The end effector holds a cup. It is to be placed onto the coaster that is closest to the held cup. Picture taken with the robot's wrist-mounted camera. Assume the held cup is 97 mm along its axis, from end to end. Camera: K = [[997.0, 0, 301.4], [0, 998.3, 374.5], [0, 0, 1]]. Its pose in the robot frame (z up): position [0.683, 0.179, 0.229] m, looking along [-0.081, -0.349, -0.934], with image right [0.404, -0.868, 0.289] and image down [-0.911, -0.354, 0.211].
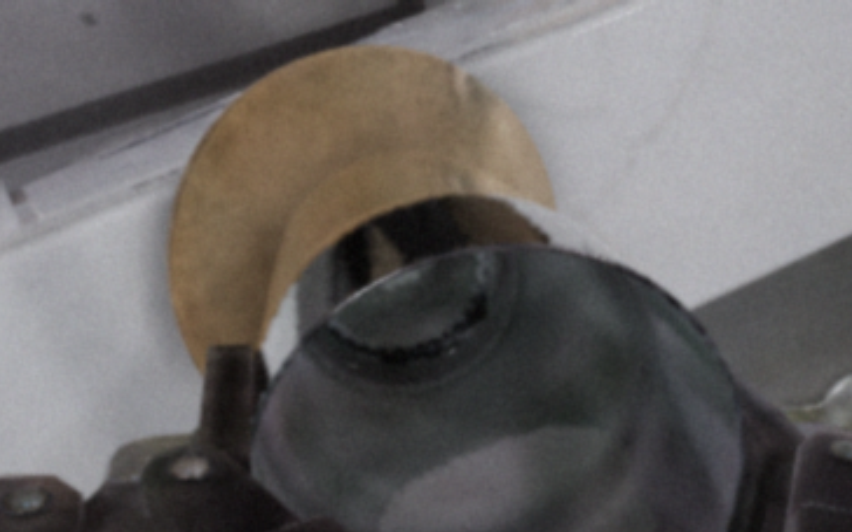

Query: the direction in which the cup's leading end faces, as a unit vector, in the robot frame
[0.25, -0.15, -0.96]
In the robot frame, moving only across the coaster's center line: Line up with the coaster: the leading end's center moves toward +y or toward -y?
+y
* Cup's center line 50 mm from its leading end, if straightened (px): (505, 302)
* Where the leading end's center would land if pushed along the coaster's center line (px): (380, 265)
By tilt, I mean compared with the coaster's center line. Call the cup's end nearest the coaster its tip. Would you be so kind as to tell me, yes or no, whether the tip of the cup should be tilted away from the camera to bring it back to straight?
No
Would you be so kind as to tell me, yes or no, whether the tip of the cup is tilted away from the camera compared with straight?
Yes
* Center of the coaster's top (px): (377, 262)
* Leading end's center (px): (398, 270)
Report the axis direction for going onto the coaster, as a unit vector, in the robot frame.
[0.00, 0.00, -1.00]
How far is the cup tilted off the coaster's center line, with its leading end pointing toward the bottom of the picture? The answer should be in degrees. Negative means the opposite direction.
-13
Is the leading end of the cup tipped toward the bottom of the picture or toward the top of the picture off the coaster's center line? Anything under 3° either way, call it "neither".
Up
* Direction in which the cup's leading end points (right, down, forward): [-0.04, -0.38, 0.93]
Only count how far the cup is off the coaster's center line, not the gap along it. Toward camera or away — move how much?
0.9 mm toward the camera.
